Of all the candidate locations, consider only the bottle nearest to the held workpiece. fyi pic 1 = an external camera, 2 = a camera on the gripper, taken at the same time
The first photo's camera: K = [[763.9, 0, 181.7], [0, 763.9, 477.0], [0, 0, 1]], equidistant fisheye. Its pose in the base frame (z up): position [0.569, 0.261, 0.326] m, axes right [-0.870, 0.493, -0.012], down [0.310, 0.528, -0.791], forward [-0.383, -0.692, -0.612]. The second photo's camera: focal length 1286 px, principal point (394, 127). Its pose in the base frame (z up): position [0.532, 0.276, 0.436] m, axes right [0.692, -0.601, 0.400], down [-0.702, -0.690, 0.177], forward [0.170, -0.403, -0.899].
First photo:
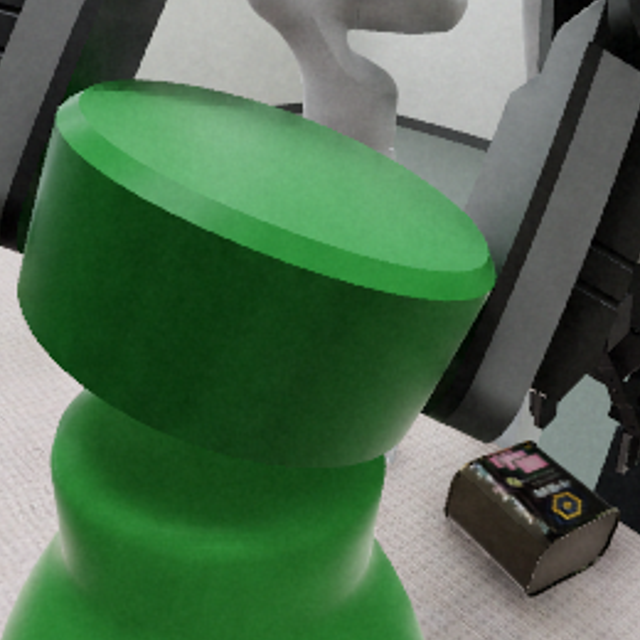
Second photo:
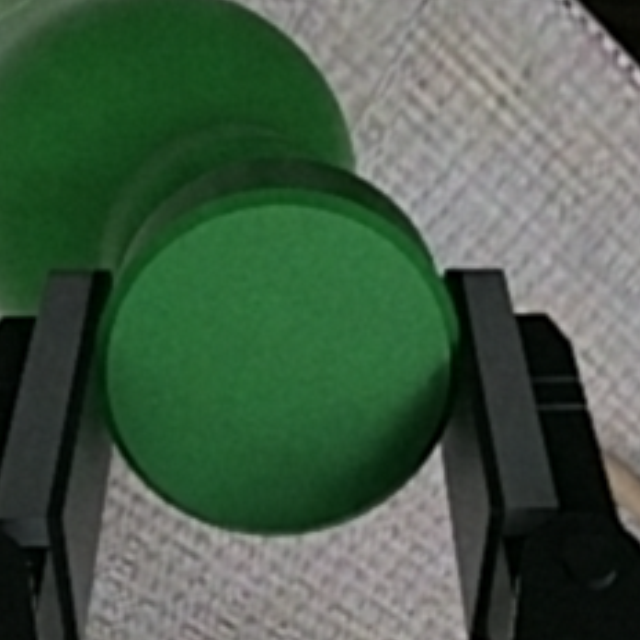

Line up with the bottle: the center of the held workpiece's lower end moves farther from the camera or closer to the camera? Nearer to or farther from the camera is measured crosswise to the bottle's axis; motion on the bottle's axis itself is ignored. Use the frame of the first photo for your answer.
closer
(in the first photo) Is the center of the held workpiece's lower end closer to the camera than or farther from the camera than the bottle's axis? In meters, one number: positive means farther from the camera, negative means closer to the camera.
0.003
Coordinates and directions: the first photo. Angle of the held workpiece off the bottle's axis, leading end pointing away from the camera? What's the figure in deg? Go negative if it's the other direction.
3
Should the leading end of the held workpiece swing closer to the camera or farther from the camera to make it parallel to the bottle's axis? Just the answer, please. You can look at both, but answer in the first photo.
closer
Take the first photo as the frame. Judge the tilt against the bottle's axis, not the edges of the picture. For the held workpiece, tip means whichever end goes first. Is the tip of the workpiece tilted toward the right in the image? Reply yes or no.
no
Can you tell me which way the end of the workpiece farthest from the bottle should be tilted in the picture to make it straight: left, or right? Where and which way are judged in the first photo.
Left
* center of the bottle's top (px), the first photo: (218, 426)
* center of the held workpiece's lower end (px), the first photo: (226, 322)
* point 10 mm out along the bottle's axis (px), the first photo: (220, 336)
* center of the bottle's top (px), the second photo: (254, 271)
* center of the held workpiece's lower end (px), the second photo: (279, 318)
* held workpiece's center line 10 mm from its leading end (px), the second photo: (280, 347)
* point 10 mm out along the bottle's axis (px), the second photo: (279, 294)
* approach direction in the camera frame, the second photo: [-0.40, -0.18, 0.90]
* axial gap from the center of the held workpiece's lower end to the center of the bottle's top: 0.010 m
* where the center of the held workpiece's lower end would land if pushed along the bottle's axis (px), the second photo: (254, 294)
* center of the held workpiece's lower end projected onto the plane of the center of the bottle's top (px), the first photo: (224, 410)
